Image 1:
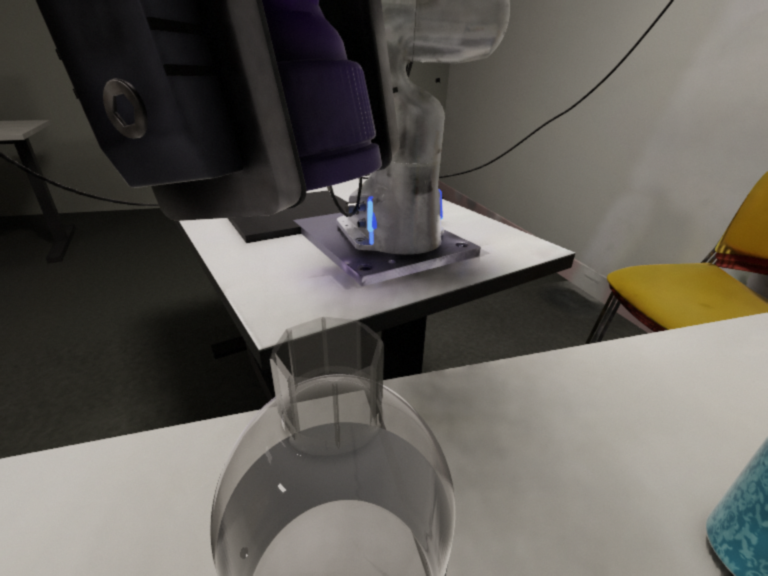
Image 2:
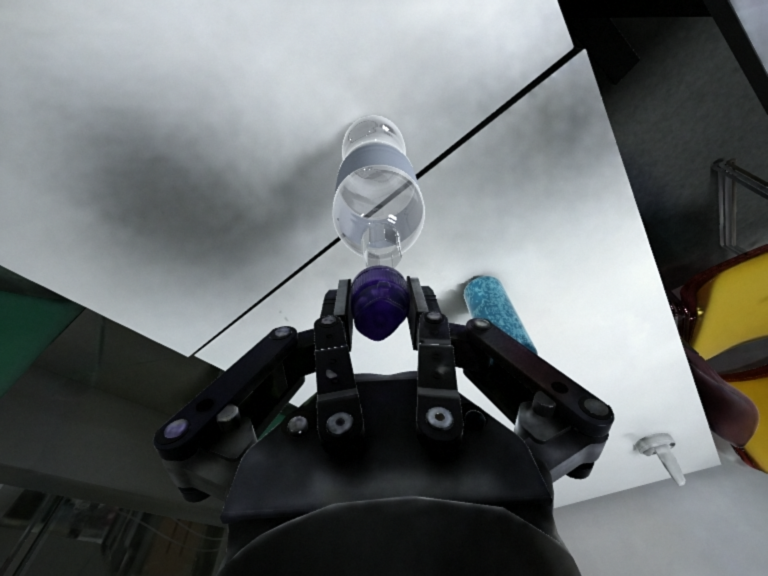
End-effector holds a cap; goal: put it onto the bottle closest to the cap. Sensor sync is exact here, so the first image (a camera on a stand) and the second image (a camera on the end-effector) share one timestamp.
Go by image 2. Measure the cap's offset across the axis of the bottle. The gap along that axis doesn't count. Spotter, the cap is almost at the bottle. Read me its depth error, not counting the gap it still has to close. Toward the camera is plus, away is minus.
+3.2 mm

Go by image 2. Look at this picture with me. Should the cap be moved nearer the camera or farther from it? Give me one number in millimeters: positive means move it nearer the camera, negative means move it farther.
-3.2 mm

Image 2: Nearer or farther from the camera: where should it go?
farther

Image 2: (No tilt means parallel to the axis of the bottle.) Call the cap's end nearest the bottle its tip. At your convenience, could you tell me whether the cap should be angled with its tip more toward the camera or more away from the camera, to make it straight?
Toward

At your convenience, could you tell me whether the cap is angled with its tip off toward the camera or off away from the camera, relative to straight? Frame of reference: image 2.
Away

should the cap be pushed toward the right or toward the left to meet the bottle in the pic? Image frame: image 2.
toward the right

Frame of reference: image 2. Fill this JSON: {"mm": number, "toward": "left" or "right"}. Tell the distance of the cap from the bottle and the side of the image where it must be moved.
{"mm": 2.9, "toward": "right"}

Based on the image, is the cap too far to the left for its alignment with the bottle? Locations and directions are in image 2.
Yes
